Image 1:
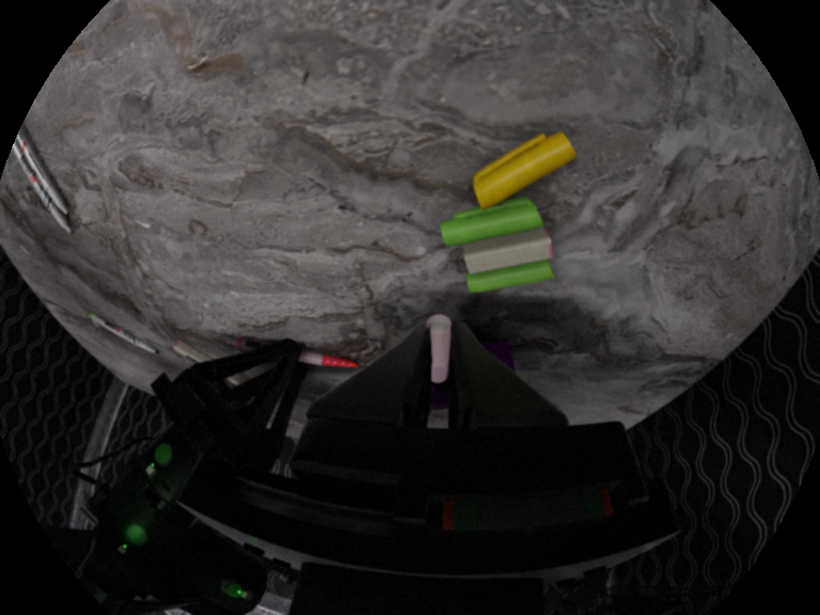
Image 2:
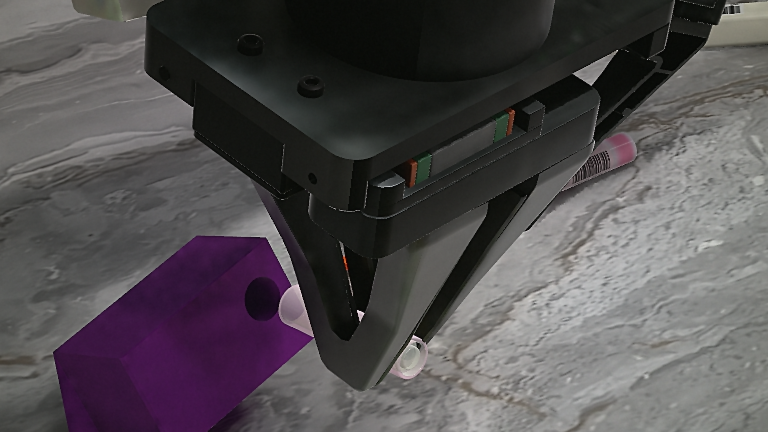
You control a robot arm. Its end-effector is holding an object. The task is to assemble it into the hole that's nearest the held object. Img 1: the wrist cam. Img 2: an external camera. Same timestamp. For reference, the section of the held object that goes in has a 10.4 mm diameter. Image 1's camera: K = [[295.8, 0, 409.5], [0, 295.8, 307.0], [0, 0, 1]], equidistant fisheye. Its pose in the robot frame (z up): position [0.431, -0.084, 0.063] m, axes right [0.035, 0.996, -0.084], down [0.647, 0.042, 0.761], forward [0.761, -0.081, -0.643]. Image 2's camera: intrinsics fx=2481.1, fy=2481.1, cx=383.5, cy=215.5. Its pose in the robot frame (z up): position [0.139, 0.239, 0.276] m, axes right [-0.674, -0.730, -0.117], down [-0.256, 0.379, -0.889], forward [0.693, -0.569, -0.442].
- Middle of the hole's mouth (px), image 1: [442, 381]
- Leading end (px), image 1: [437, 374]
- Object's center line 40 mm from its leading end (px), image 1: [438, 324]
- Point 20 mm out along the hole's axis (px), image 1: [443, 373]
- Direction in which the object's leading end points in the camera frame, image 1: [0.06, 0.68, 0.73]
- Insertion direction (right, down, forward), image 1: [0.08, 0.43, 0.90]
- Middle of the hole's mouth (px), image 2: [262, 299]
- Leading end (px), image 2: [293, 304]
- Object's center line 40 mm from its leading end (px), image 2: [410, 357]
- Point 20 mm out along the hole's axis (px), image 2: [312, 302]
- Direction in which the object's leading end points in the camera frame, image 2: [-0.70, -0.29, 0.65]
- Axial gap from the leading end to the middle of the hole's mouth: 9 mm
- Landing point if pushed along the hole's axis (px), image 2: [272, 302]
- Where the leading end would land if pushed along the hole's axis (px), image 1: [437, 377]
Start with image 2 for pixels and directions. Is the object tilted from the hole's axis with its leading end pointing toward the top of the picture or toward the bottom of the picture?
Up
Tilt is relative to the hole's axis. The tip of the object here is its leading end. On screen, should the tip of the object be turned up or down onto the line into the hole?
down
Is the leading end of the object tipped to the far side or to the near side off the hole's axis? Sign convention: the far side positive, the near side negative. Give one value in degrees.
-9
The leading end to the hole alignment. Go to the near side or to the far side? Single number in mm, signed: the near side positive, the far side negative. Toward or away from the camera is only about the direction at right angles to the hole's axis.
+3
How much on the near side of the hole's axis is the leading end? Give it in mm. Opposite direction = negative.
-3
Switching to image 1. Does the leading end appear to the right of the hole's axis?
No
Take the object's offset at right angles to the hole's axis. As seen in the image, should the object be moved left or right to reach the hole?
Right
